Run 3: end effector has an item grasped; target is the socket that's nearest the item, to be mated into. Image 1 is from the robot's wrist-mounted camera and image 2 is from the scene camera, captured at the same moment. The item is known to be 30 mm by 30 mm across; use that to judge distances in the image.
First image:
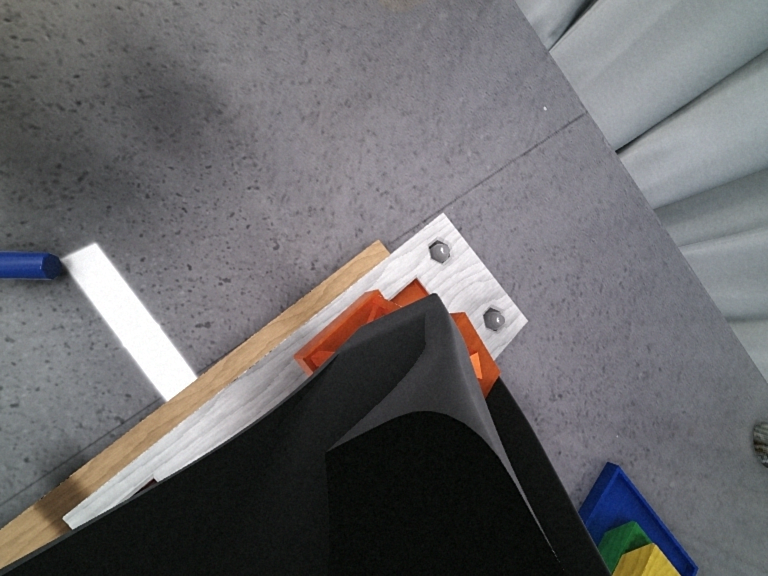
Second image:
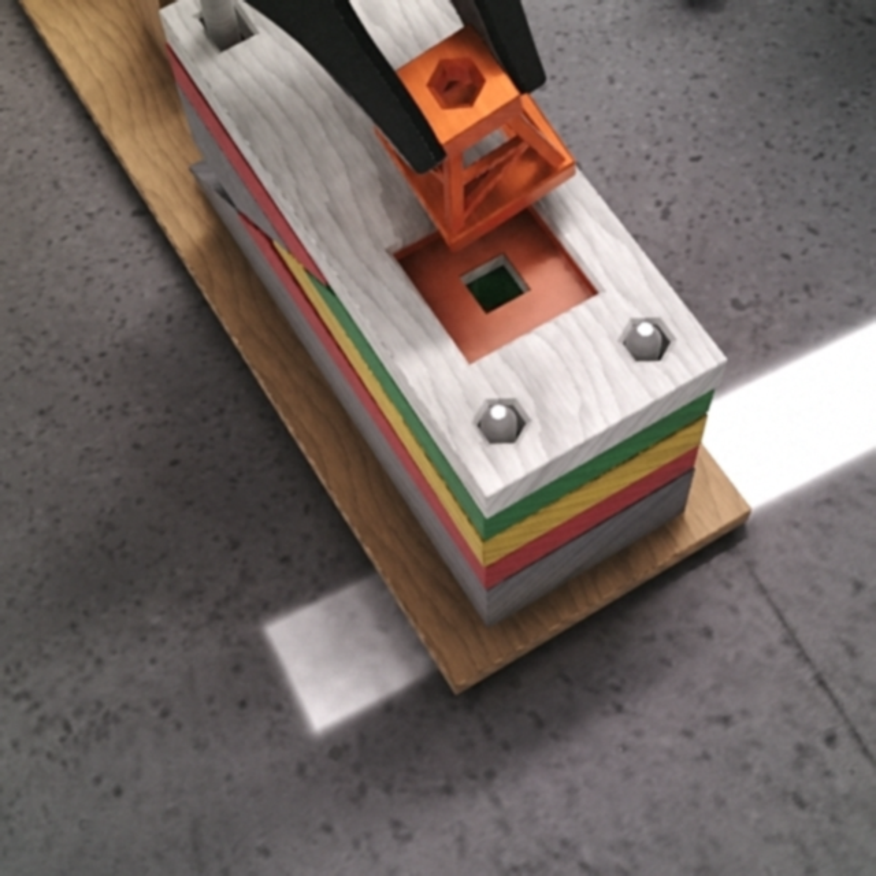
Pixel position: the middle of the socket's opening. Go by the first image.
(415, 336)

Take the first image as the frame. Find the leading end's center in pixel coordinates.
(359, 359)

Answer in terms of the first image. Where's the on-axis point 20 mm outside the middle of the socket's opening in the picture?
(442, 334)

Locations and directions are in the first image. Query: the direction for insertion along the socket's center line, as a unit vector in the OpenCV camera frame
[-0.30, 0.18, 0.94]

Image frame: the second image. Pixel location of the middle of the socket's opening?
(494, 270)

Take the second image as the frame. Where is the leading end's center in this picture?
(476, 156)

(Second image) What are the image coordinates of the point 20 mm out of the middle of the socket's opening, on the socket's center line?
(493, 216)

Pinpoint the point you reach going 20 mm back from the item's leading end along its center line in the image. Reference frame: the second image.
(467, 123)

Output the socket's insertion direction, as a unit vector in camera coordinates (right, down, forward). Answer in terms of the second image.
[0.04, 0.43, 0.90]

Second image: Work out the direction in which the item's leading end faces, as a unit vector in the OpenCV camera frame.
[0.11, 0.15, 0.98]

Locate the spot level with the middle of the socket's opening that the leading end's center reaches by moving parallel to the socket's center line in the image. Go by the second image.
(477, 177)

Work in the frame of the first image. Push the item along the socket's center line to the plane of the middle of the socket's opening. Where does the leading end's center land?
(354, 358)

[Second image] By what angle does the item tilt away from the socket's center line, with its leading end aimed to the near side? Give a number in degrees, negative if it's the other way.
-16.5

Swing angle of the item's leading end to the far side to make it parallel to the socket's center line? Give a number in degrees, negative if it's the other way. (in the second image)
-16.5

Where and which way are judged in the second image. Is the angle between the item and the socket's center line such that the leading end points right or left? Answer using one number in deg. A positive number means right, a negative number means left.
4.5

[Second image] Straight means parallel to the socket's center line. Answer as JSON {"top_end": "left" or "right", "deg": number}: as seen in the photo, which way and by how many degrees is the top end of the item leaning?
{"top_end": "left", "deg": 4.5}

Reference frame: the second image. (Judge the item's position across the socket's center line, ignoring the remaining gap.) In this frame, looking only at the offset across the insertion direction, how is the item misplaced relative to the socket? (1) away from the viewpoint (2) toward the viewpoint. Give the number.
1

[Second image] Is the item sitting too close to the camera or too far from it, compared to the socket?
Too far

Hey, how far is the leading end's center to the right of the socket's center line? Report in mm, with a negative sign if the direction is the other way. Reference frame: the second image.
-3
